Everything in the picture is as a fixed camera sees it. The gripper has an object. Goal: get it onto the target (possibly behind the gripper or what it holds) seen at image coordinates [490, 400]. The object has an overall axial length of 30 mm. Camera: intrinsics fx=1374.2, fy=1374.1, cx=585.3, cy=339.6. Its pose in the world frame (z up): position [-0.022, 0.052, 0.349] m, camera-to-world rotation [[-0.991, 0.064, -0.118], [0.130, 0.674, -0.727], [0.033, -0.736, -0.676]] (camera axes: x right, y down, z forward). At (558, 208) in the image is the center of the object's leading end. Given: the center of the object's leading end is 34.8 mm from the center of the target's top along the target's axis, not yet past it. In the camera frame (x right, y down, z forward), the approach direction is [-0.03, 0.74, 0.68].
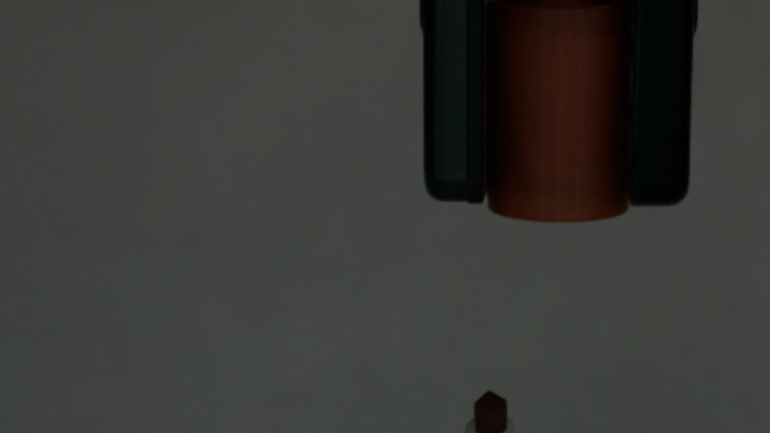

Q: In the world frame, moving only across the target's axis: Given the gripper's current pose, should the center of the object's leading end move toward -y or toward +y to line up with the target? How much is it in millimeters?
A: 0.7 mm -y

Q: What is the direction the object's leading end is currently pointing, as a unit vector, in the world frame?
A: [0.04, 0.43, -0.90]

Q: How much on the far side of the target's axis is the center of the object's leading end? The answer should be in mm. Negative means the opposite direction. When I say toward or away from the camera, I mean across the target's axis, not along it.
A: +0.2

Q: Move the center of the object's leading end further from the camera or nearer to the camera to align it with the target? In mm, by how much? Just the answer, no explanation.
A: 0.2 mm nearer

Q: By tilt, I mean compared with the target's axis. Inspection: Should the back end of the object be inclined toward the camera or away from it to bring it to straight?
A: The back end should be inclined 26° toward the camera.

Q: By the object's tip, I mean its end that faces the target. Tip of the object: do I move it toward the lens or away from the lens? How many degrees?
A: Away from the lens, 26°

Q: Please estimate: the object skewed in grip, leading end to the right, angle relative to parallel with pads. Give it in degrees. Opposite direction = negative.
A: +1

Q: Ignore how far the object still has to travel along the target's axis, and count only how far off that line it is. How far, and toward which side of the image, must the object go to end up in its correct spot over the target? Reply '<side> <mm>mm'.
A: left 9.2mm

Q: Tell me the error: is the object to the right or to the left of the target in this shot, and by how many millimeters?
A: To the right, 9.2 millimeters

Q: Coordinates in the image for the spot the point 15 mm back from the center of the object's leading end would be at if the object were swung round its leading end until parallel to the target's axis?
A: (560, 108)

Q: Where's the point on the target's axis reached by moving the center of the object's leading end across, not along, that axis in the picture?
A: (486, 208)
